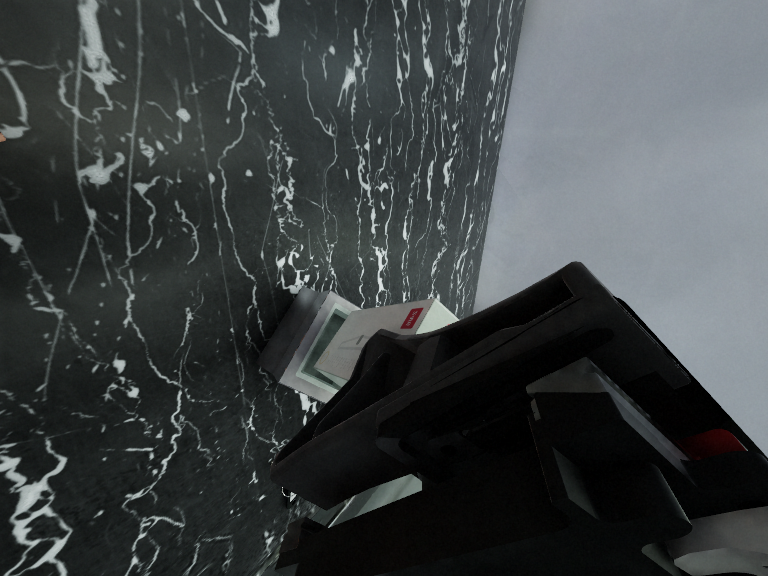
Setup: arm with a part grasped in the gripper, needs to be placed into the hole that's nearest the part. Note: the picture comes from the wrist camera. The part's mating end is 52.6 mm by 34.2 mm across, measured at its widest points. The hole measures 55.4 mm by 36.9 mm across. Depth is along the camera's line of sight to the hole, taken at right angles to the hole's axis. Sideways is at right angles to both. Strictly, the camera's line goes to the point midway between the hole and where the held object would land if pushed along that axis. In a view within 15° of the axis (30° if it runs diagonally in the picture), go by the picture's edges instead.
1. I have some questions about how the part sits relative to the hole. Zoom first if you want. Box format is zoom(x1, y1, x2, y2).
zoom(260, 250, 430, 420)
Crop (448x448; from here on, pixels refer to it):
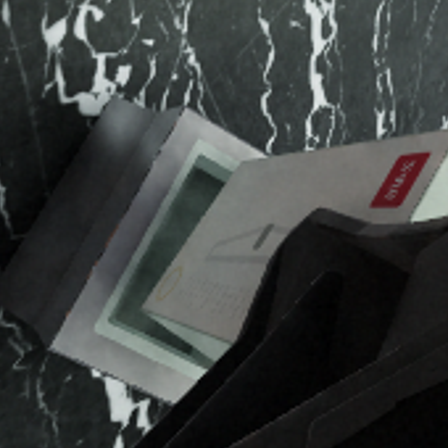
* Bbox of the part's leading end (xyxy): [138, 159, 322, 372]
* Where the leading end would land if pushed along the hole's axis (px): (230,262)

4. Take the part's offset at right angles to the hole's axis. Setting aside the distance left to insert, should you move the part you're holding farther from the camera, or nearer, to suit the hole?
Nearer
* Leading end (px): (236,264)
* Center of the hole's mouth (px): (207,262)

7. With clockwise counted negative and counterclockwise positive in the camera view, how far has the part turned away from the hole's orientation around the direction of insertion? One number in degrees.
-8°

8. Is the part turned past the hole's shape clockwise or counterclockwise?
clockwise

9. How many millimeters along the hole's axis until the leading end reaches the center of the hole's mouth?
Unclear at this size: roughly 2 to 28 mm. A closer look would settle it.
